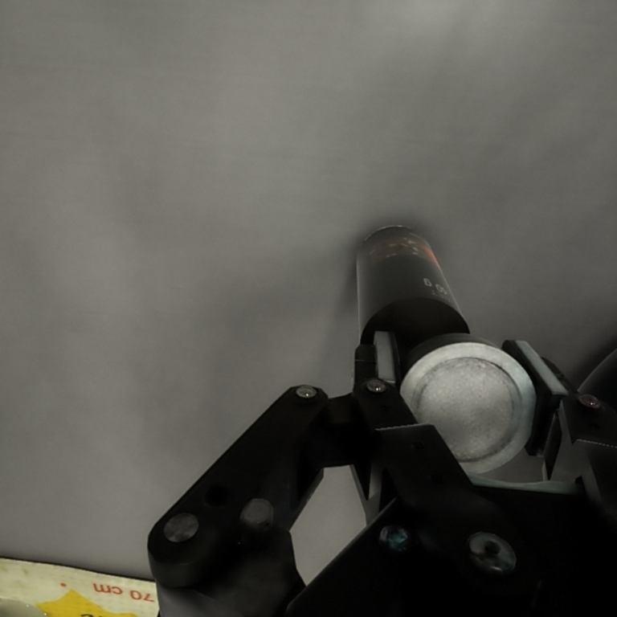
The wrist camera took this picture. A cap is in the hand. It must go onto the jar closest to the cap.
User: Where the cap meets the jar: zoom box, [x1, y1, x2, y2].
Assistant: [280, 240, 540, 500]
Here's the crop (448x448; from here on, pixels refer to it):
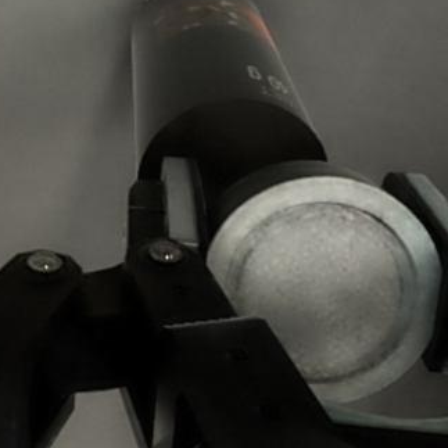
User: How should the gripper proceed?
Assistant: Tilt the cap's back end 6° to the left and 16° further from the camera, pivoting on its leading end. Shift the cap 8.4 mm to the left and 4.9 mm nearer to the camera. Then push it straight on.
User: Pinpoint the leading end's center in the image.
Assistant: (300, 267)
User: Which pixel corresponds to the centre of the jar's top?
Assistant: (231, 184)
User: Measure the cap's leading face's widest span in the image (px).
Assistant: 225 px
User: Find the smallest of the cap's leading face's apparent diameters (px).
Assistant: 208 px
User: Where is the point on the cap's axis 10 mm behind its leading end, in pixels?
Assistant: (315, 288)
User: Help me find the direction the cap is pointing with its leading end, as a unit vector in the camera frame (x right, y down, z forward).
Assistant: [0.07, -0.16, 0.98]
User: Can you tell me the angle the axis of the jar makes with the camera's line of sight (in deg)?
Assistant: 32°
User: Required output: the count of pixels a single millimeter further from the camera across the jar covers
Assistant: 4.0
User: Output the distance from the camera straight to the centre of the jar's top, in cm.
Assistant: 17.3 cm
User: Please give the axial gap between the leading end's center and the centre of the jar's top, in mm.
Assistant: 25.9 mm
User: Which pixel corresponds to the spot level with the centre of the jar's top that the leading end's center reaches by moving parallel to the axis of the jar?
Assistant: (276, 192)
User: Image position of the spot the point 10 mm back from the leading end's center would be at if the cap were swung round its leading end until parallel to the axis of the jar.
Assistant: (312, 303)
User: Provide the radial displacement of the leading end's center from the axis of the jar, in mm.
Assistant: 9.7 mm
